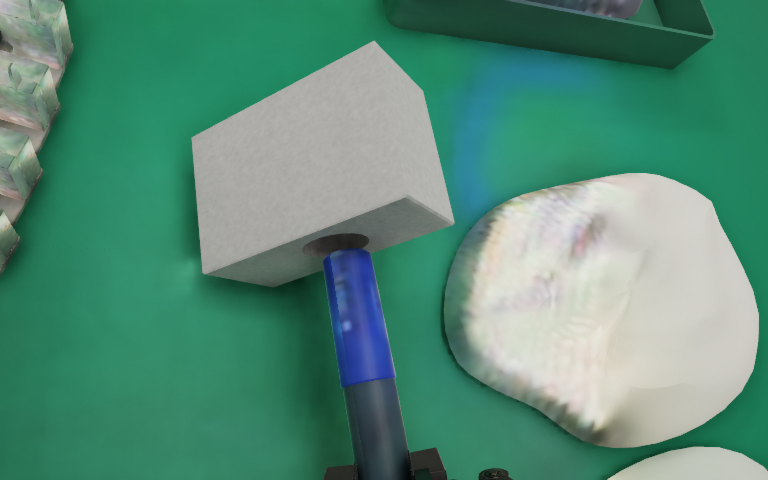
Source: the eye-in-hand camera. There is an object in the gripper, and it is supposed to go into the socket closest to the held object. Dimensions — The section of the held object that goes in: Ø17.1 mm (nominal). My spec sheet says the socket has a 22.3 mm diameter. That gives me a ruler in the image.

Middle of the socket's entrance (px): x=335, y=245
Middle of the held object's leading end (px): x=346, y=255
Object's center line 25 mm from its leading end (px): x=359, y=328
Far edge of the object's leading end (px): x=347, y=262
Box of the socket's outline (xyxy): [302, 233, 369, 257]
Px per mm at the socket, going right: 3.0
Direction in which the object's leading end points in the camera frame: [-0.19, -0.93, 0.32]

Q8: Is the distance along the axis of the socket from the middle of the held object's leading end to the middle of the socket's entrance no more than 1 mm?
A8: No
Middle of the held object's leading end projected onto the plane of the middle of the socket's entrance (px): x=344, y=247
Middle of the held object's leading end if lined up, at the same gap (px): x=337, y=253

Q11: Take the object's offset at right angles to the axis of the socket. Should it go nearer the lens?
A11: Yes
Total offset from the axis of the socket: 4 mm
